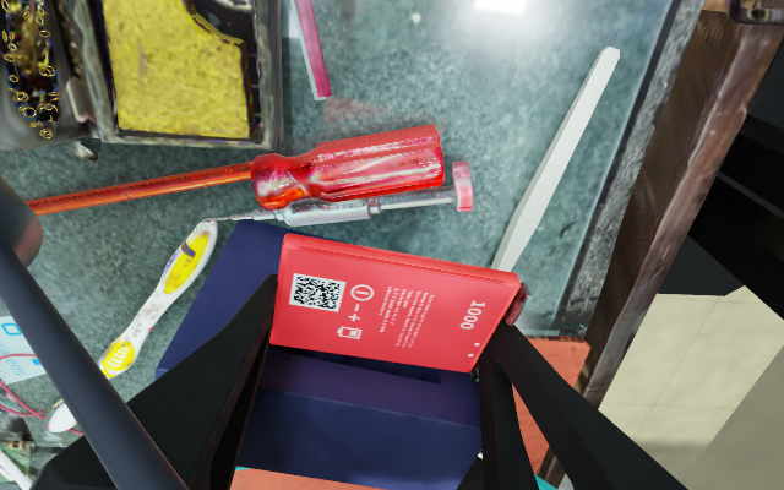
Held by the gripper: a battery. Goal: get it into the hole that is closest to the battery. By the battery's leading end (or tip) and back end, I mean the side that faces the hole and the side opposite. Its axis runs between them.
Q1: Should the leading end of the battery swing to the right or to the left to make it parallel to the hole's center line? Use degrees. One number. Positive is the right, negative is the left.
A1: -1

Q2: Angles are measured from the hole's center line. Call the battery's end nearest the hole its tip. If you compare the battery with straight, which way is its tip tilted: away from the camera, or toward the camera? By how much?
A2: Away from the camera, 7 degrees

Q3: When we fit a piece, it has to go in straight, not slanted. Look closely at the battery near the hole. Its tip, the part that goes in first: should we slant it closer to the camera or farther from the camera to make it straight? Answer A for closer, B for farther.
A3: A

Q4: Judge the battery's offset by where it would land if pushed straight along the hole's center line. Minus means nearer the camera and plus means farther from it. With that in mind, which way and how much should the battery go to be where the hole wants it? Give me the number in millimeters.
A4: -3 mm

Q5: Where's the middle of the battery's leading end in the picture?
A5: (376, 356)

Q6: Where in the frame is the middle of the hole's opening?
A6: (337, 351)

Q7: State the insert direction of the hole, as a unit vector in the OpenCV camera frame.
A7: [-0.28, 0.82, 0.50]

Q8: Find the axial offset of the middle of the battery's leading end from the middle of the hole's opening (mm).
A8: 1

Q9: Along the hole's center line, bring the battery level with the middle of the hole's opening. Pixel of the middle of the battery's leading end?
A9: (375, 358)

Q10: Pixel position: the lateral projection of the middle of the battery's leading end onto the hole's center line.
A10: (337, 349)
